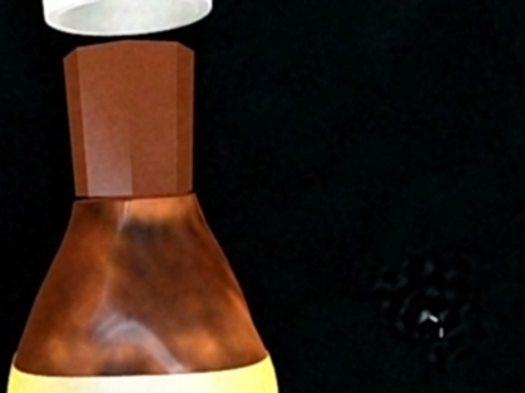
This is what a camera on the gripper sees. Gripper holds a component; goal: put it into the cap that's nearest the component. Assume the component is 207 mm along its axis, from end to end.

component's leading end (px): (128, 54)
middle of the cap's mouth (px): (127, 16)
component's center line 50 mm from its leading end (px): (139, 334)
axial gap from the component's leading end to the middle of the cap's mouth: 5 mm
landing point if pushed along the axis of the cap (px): (126, 14)
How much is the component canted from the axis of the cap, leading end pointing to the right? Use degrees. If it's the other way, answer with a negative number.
1
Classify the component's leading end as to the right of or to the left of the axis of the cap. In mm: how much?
0 mm
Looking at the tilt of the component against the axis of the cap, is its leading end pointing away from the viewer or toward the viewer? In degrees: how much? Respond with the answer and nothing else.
away, 1°
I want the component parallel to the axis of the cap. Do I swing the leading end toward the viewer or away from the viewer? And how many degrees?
toward, 1°
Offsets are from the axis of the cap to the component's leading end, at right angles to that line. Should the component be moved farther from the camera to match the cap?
Yes
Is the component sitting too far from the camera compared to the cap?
No
